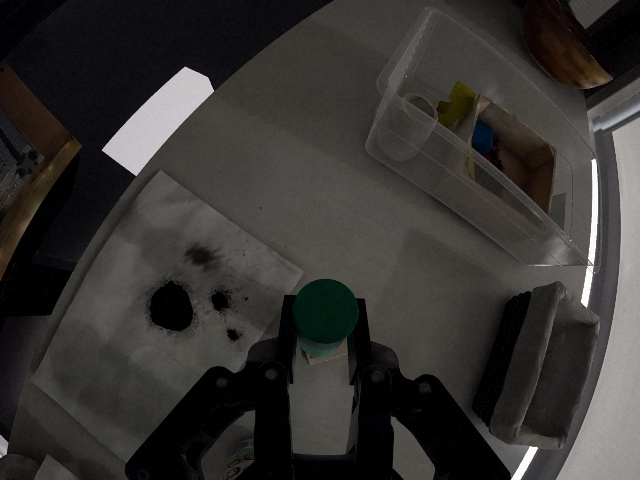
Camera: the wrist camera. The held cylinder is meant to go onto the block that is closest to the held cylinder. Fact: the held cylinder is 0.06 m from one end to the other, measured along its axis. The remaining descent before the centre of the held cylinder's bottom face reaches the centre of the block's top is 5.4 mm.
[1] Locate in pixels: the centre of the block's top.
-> (325, 338)
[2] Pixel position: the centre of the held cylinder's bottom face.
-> (319, 334)
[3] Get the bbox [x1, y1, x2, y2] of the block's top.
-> [297, 309, 353, 366]
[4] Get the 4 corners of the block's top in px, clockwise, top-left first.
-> (297, 322), (341, 309), (353, 352), (309, 366)
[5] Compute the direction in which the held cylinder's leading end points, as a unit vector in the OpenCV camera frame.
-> [-0.05, 0.46, 0.89]
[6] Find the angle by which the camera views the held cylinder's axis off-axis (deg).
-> 9°
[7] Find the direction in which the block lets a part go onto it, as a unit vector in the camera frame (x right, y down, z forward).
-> [-0.21, 0.20, 0.96]
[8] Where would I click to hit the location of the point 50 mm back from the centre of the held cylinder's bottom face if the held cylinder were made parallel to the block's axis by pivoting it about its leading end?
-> (342, 346)
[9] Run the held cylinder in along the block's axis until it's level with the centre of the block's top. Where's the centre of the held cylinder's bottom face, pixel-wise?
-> (317, 333)
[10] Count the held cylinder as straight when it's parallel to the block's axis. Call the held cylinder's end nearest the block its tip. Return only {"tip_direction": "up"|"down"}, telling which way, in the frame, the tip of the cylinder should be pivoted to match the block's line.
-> {"tip_direction": "up"}
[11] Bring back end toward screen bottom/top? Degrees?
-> Toward screen bottom, 16°
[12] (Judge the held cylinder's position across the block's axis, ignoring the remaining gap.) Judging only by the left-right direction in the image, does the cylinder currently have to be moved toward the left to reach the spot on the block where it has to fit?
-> No
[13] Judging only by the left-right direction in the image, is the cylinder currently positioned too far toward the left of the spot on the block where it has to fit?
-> Yes
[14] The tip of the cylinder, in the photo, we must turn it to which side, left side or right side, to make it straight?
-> left
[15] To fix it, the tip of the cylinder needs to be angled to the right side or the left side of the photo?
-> It needs to be angled to the left side.
